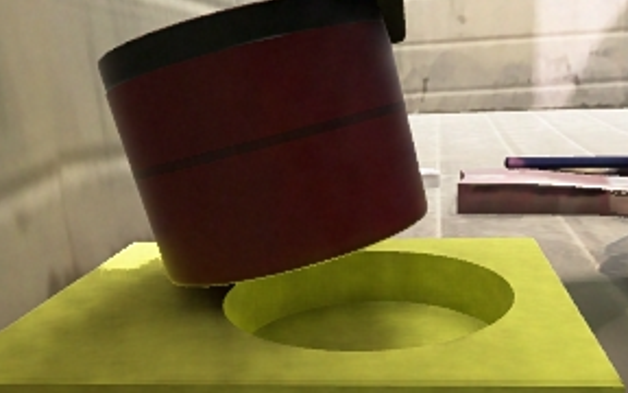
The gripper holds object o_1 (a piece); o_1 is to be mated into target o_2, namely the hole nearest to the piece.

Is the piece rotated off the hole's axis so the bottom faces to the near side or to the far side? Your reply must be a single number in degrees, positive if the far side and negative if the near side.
-5
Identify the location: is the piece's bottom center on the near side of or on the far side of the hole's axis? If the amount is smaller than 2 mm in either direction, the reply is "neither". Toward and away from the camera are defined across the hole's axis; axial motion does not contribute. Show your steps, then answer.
Bottom at (300, 242), hole at (368, 291)
Gap along the axis ≈ 9.4 mm
Pushed straight in, it lands at (303, 278)
Its miss has a component of 16.5 px to the far side
Scale that way ≈ 1.31 px/mm
Offset = 16.5 / 1.31 = 12.6 mm
Answer: Far side
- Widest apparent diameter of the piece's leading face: 268 px
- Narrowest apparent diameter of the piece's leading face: 45 px
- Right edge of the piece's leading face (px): (427, 209)
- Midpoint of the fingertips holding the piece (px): (381, 37)
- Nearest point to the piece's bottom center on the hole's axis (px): (367, 253)
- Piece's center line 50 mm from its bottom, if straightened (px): (285, 27)
